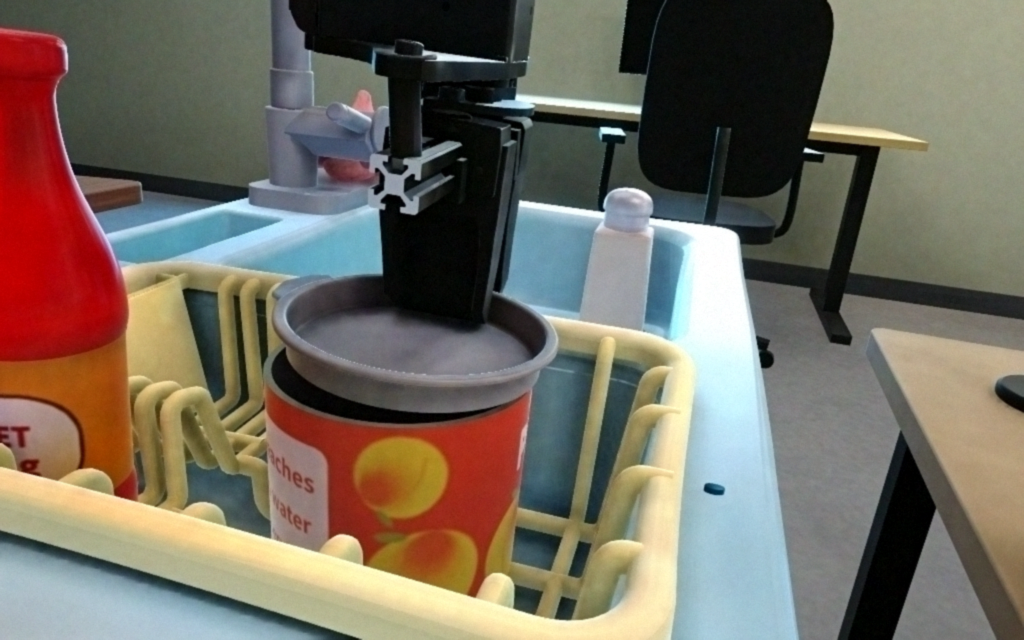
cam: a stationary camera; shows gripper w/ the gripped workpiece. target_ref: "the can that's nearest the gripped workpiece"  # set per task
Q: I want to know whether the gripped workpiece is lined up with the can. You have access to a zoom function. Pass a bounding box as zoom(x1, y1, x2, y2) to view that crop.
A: zoom(110, 130, 570, 590)
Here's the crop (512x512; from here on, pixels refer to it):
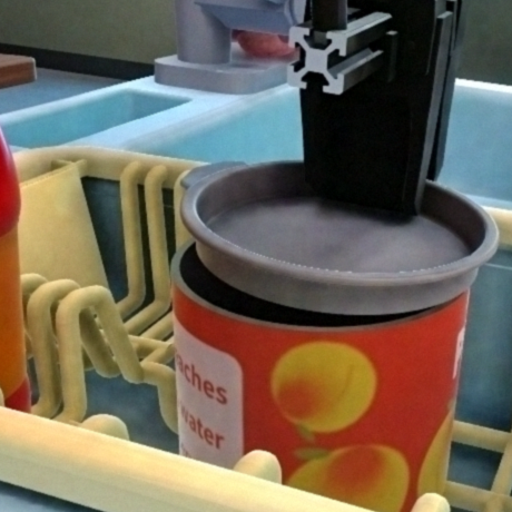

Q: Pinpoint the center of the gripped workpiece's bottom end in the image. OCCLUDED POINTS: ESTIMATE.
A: x=341, y=247

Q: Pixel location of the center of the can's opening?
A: x=325, y=261

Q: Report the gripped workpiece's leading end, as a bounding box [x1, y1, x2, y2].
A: [196, 197, 478, 314]

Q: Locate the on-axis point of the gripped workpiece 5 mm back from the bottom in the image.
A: x=343, y=225

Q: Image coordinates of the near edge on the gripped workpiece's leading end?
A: x=339, y=314

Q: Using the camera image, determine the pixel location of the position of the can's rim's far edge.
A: x=328, y=213

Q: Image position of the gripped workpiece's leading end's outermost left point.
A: x=197, y=235

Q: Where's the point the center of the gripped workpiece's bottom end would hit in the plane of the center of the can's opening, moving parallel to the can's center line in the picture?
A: x=340, y=265

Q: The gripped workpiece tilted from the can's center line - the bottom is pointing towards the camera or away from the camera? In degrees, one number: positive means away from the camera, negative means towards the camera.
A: 1.1

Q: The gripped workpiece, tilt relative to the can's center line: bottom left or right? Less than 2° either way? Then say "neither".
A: left

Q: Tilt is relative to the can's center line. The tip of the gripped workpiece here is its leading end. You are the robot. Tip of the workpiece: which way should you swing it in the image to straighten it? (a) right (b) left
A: a

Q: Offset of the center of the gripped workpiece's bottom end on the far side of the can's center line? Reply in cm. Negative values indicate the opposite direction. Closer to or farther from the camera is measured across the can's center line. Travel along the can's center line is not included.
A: -0.20

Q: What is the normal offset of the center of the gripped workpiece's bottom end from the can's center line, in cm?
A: 0.38
